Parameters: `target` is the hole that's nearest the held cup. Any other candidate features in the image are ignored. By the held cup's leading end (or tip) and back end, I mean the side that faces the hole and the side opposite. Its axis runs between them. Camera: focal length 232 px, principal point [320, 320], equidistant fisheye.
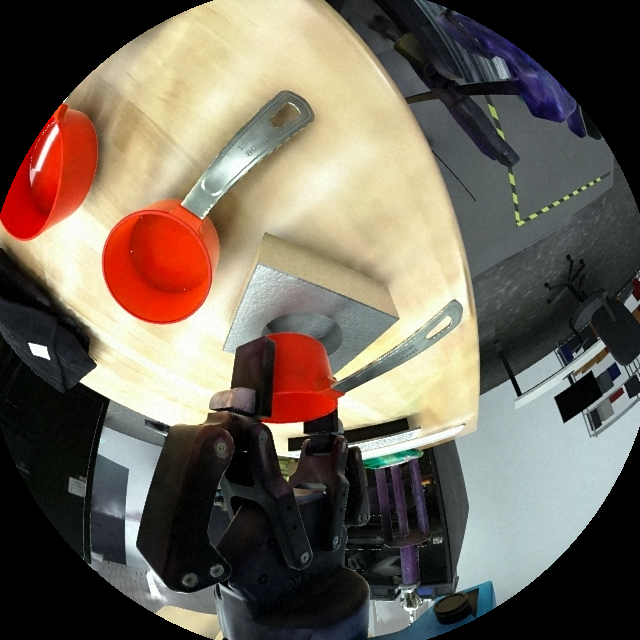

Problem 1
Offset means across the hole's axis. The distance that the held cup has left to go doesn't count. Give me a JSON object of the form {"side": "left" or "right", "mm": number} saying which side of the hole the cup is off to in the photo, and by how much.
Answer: {"side": "left", "mm": 11.1}

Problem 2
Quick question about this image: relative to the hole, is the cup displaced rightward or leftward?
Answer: It's displaced leftward.

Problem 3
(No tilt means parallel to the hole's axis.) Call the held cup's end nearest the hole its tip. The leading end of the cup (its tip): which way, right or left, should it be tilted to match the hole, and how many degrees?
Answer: Right, 5°

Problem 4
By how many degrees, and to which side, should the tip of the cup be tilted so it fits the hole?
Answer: 5° to the right

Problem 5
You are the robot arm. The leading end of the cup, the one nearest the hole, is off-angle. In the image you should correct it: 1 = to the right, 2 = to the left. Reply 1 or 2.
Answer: 1
